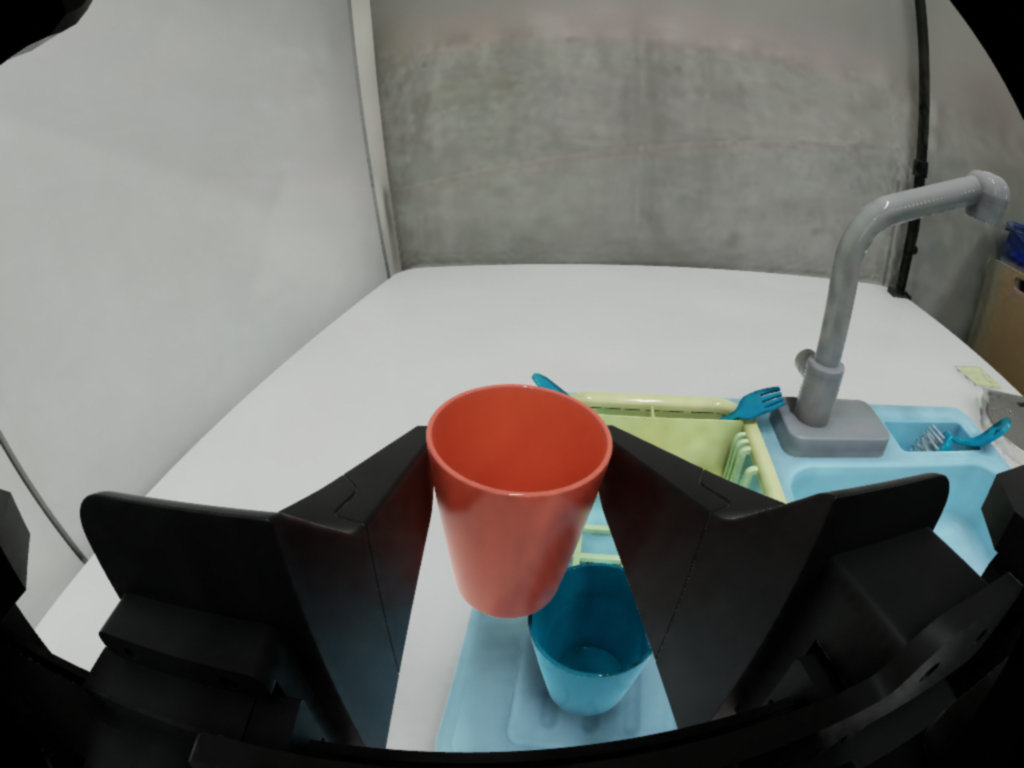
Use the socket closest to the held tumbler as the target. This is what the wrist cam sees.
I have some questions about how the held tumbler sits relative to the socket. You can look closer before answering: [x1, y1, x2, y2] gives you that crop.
[310, 350, 720, 760]
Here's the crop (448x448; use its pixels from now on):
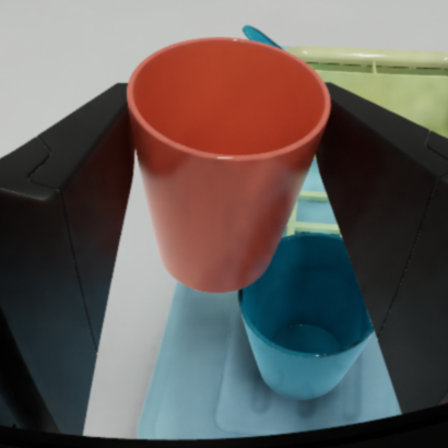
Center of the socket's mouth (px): x=313, y=290
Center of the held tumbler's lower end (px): x=215, y=246
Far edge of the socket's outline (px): x=308, y=235
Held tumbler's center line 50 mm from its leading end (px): x=228, y=100
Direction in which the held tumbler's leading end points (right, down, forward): [-0.06, 0.86, 0.50]
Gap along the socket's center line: 10 mm
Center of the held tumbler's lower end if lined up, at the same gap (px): x=315, y=270
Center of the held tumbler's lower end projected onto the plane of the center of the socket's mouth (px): x=218, y=266
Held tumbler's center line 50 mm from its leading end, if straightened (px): x=195, y=101
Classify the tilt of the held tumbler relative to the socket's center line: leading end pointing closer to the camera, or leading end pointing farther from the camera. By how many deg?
Closer, 1 deg
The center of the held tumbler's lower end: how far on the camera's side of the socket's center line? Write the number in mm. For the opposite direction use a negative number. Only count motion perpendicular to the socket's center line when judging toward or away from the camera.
-9
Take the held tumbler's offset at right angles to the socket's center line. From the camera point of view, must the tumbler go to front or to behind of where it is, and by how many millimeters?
To front, 9 mm
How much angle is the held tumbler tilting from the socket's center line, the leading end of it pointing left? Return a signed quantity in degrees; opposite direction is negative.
8
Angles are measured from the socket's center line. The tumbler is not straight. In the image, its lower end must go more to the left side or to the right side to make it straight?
right
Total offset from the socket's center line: 28 mm
